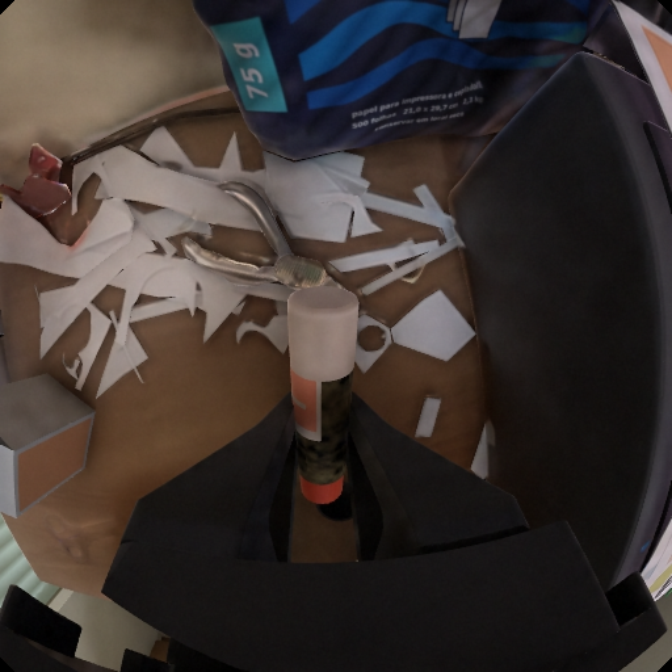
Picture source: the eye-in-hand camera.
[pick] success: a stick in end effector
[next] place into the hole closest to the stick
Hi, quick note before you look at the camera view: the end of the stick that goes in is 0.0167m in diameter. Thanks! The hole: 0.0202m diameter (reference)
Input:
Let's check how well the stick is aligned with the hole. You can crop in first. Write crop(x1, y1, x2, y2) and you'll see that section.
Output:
crop(200, 370, 430, 600)
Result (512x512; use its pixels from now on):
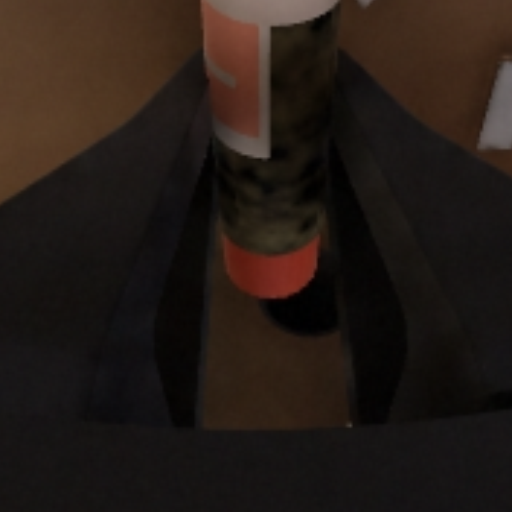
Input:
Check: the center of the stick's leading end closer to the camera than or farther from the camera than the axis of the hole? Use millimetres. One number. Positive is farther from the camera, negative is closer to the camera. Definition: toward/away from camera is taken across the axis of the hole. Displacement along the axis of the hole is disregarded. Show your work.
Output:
Leading end at (270, 262), hole at (309, 290)
Gap along the axis ≈ 21.8 mm
Pushed straight in, it lands at (271, 313)
Its miss has a component of 24.5 px closer to the camera
Scale that way ≈ 4.08 px/mm
Offset = 24.5 / 4.08 = 6.0 mm
=> -6.0
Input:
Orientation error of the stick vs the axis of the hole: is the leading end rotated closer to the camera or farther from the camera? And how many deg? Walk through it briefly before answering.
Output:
Leading end at (270, 262)
50 mm back along its center line: (271, 55)
If it were straight, that would be at (271, 72)
The difference has a component of 17.2 px farther from the camera
At about 5.11 px/mm, that's 17.2 / 5.11 = 3.4 mm
Its back end leans asin(3.4 / 50) = 4° that way, so its leading end points closer to the camera
=> closer, 4°
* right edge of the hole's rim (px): (357, 292)
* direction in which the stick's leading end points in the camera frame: [-0.03, 0.88, 0.48]
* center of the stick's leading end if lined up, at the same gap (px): (314, 237)
